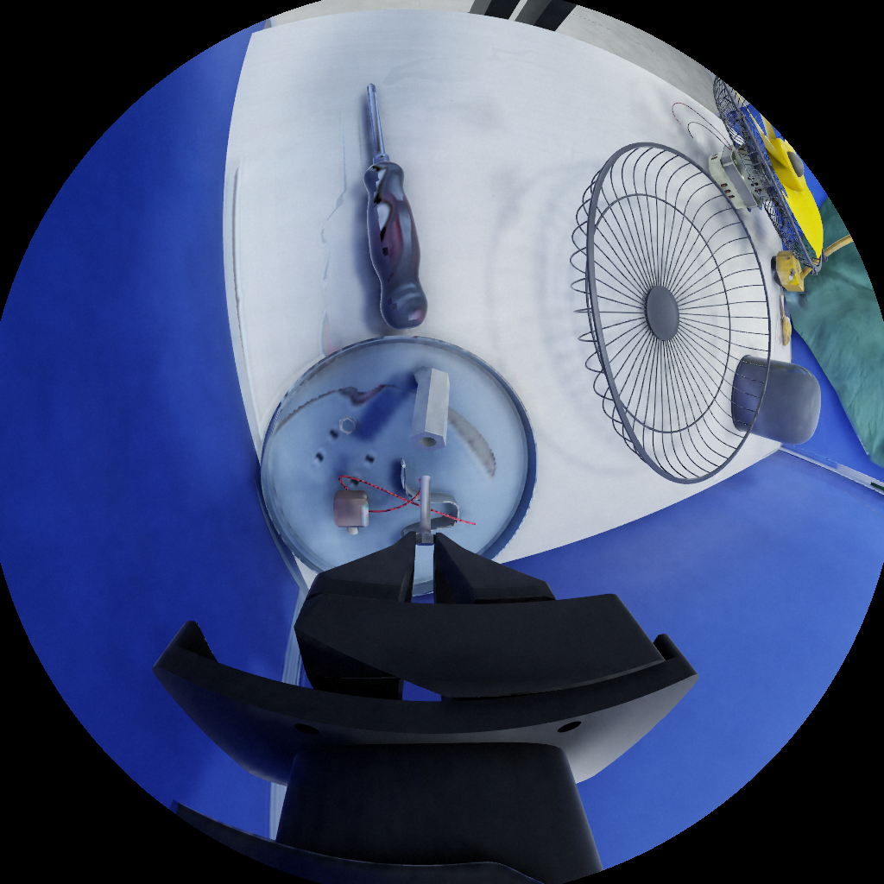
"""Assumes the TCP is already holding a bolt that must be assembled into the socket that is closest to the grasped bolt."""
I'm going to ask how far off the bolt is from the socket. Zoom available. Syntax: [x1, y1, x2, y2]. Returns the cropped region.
[340, 410, 490, 560]
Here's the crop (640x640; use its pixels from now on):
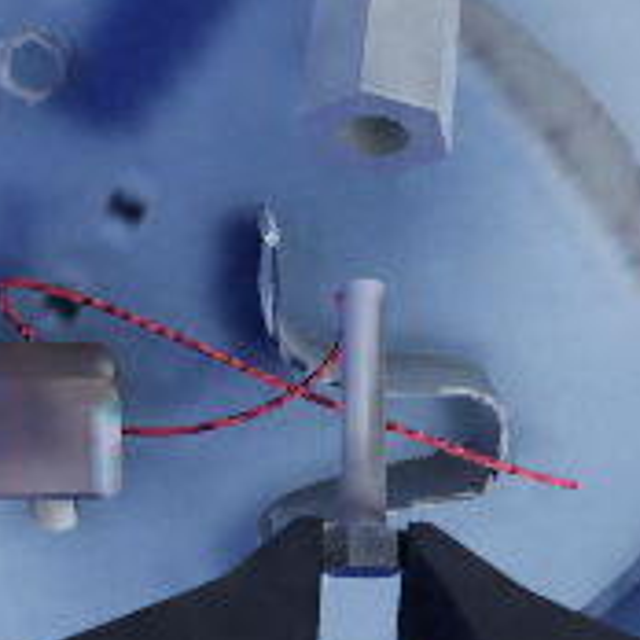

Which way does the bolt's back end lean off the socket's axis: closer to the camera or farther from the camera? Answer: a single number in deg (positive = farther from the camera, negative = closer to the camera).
7

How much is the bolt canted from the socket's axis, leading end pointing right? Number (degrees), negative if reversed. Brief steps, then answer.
Leading end at (363, 286)
30 mm back along its center line: (363, 562)
If it were straight, that would be at (337, 554)
The difference has a component of 26.8 px right
At about 10.02 px/mm, that's 26.8 / 10.02 = 2.7 mm
Its back end leans asin(2.7 / 30) = 5° that way, so its leading end points left
Answer: -5
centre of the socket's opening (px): (375, 136)
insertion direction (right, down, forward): [0.06, -0.83, 0.55]
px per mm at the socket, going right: 8.7
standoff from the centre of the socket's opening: 19.3 mm
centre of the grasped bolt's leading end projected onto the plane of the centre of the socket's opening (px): (378, 137)
